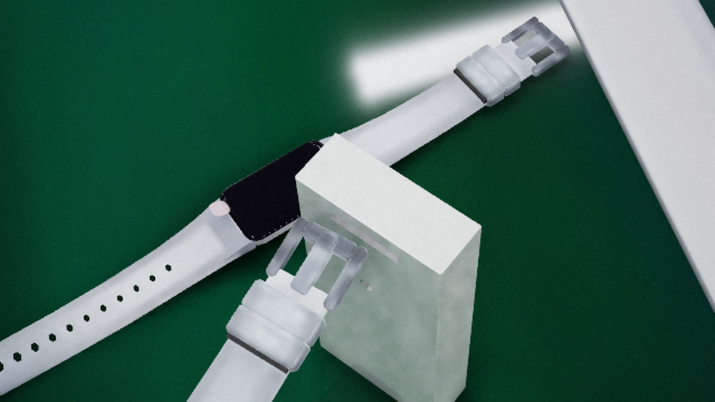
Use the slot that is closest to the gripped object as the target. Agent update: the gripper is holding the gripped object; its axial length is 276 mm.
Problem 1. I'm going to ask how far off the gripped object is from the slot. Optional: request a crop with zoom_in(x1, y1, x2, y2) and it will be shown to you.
zoom_in(90, 42, 450, 402)
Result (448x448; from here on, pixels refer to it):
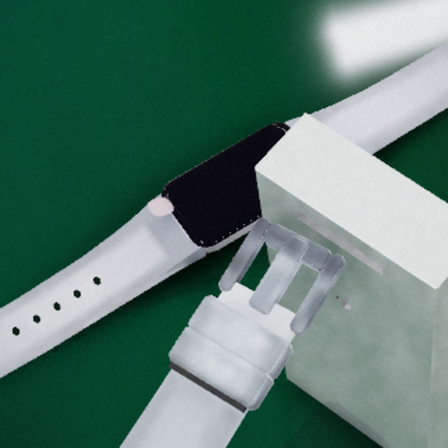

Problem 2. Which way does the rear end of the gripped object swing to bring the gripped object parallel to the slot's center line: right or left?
left

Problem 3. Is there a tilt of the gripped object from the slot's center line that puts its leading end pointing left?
yes

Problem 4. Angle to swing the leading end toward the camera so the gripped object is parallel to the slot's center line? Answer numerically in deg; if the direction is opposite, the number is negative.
-10
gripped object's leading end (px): [305, 235]
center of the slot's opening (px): [339, 241]
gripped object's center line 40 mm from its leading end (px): [194, 403]
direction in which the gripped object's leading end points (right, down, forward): [0.54, -0.81, 0.22]
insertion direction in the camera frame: [0.62, -0.69, 0.38]
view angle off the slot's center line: 69°
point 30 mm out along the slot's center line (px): [245, 348]
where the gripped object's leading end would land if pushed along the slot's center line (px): [320, 220]
